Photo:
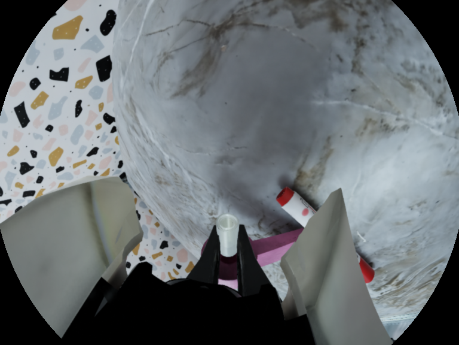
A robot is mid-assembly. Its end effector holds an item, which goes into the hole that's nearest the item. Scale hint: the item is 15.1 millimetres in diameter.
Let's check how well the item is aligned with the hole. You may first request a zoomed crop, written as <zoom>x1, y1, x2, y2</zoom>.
<zoom>180, 200, 280, 300</zoom>
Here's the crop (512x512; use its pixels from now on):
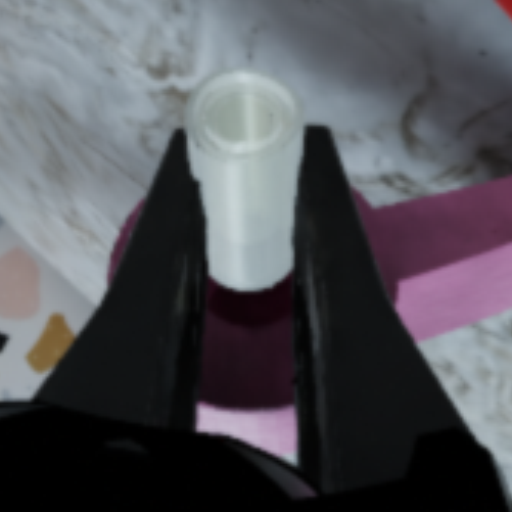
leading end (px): [248, 248]
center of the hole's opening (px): [252, 274]
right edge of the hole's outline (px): [309, 267]
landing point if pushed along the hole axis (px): [250, 265]
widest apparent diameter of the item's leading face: 97 px
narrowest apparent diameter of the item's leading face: 82 px
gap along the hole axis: 7.2 mm
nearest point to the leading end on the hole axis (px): [250, 257]
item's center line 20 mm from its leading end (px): [246, 181]

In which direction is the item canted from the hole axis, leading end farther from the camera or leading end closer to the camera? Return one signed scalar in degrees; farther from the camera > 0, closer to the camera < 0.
-5

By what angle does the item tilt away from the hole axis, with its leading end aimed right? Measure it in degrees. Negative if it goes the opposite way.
-2

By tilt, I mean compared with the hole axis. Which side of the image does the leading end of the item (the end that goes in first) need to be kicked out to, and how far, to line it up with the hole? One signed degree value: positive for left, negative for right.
-2°

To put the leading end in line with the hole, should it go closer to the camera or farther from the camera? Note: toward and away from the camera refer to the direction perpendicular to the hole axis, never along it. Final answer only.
closer
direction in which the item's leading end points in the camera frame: [0.01, 0.82, 0.58]
